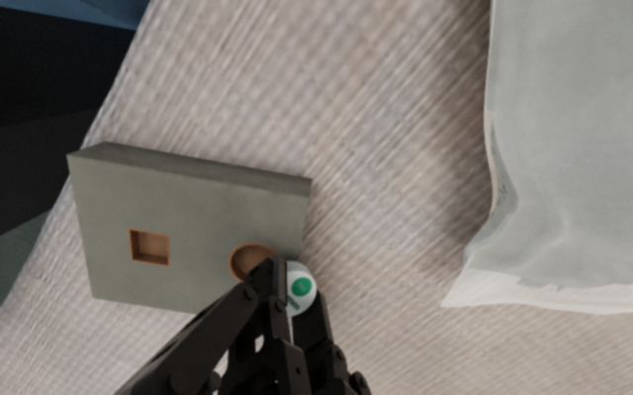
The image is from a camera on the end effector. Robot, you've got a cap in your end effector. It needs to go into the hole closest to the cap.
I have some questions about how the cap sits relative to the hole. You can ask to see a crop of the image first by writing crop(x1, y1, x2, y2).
crop(190, 200, 370, 380)
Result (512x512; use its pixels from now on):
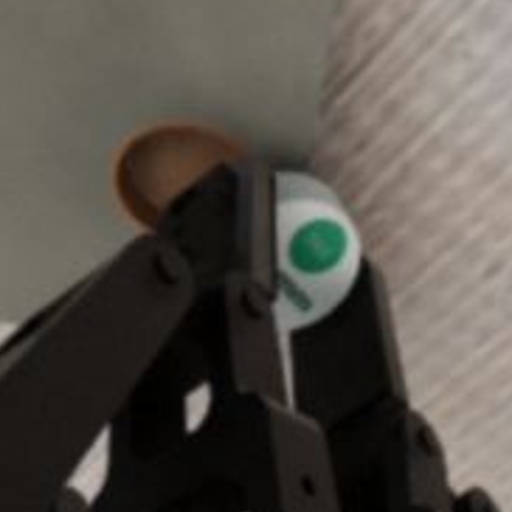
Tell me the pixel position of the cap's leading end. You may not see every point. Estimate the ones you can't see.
(276, 236)
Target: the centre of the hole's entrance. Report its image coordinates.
(187, 186)
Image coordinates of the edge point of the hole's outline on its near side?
(200, 128)
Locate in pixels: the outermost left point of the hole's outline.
(116, 168)
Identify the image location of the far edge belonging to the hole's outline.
(174, 239)
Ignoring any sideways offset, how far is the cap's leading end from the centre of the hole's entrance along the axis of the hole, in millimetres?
7 mm
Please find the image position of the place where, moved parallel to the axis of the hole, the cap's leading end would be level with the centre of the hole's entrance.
(280, 215)
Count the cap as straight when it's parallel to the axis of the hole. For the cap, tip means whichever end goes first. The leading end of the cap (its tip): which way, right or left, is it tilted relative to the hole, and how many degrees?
Left, 17°
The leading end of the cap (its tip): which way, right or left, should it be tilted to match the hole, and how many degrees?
Right, 17°
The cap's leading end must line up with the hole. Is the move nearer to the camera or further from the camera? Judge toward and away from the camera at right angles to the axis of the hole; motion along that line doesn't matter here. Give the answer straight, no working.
nearer
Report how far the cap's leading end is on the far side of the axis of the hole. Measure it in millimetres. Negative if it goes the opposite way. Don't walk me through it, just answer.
2
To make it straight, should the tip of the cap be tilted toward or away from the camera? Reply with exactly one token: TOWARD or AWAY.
TOWARD
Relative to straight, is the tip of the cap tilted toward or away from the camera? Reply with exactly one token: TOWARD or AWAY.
AWAY
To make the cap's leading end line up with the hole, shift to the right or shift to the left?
left
